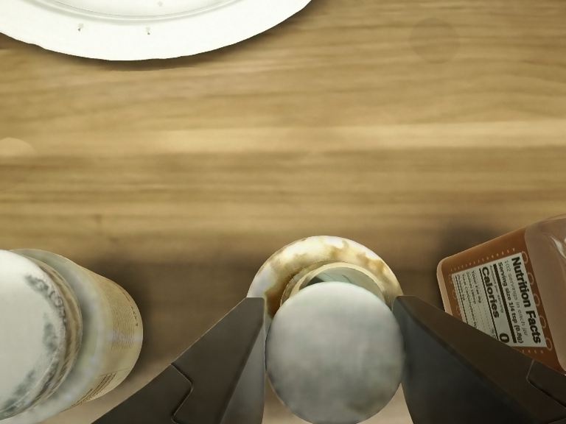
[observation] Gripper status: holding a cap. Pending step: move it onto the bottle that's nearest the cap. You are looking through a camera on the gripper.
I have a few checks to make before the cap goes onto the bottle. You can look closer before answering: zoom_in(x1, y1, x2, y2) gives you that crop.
zoom_in(210, 194, 440, 424)
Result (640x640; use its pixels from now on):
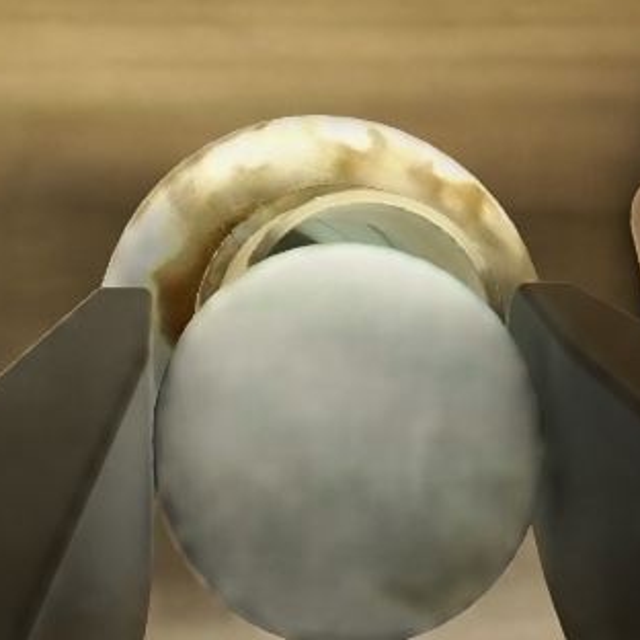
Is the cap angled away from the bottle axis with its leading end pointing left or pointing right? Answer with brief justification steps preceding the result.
Leading end at (334, 447)
10 mm back along its center line: (347, 437)
If it were straight, that would be at (359, 451)
The difference has a component of 11.4 px left
At about 14.72 px/mm, that's 11.4 / 14.72 = 0.8 mm
Its back end leans asin(0.8 / 10) = 5° that way, so its leading end points right
So: Right
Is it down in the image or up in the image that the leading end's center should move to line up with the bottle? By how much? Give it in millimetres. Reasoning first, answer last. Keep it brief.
Leading end at (334, 447), bottle at (369, 326)
Gap along the axis ≈ 3.9 mm
Pushed straight on, it lands at (326, 445)
Its miss has a component of 119.1 px down in the image
Scale that way ≈ 13.32 px/mm
Offset = 119.1 / 13.32 = 8.9 mm
So: Up, 8.9 mm
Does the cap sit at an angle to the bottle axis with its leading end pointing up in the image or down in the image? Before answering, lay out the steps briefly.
Leading end at (334, 447)
10 mm back along its center line: (347, 437)
If it were straight, that would be at (359, 451)
The difference has a component of 13.7 px up in the image
At about 15.4 px/mm, that's 13.7 / 15.4 = 0.9 mm
Its back end leans asin(0.9 / 10) = 5° that way, so its leading end points down in the image
So: Down
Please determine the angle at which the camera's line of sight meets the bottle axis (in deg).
11°
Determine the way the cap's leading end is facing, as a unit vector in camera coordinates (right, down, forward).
[0.00, 0.32, 0.95]
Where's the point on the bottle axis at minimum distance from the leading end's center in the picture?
(379, 323)
